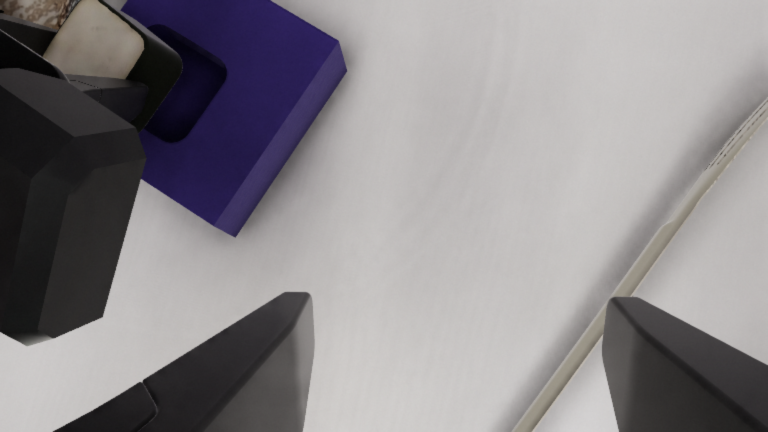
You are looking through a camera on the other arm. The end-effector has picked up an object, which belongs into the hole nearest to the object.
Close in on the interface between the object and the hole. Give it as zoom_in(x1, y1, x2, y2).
zoom_in(40, 0, 380, 340)
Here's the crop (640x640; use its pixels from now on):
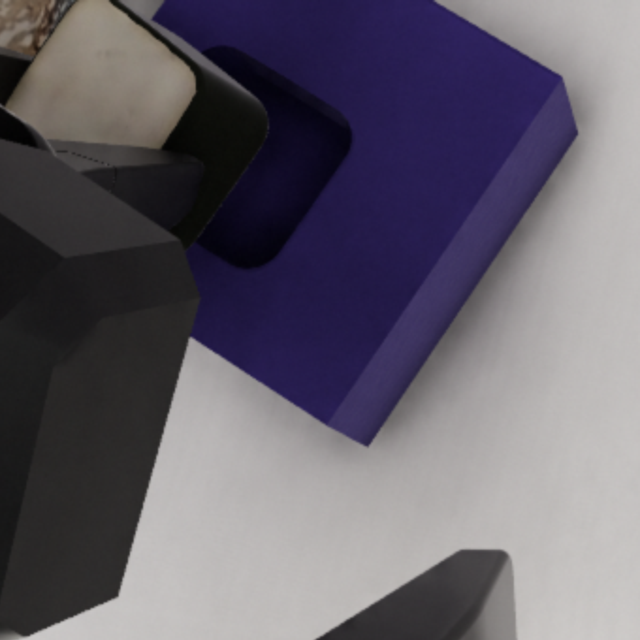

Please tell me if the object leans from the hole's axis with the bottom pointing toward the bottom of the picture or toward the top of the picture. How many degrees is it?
Up, 2°

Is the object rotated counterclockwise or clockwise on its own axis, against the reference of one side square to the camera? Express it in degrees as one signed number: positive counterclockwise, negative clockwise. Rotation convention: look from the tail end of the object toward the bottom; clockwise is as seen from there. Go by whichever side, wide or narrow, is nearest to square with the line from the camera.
-11

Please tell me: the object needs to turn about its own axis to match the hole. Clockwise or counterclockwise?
Counterclockwise

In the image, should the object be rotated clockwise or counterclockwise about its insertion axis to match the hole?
counterclockwise

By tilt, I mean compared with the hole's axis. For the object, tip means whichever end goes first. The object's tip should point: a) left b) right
a

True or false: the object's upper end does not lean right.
true

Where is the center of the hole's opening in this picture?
(234, 155)

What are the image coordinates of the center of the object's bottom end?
(170, 145)

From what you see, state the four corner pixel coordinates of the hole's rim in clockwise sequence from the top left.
(211, 32), (366, 127), (258, 282), (103, 183)

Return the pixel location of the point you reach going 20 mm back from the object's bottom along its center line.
(106, 114)

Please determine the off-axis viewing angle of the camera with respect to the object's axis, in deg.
41°

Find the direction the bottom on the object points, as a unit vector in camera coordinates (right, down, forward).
[0.31, 0.13, 0.94]

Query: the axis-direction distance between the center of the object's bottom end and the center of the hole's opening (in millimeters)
9.1 mm

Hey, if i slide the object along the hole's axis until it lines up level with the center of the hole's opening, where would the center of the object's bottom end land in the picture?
(186, 160)
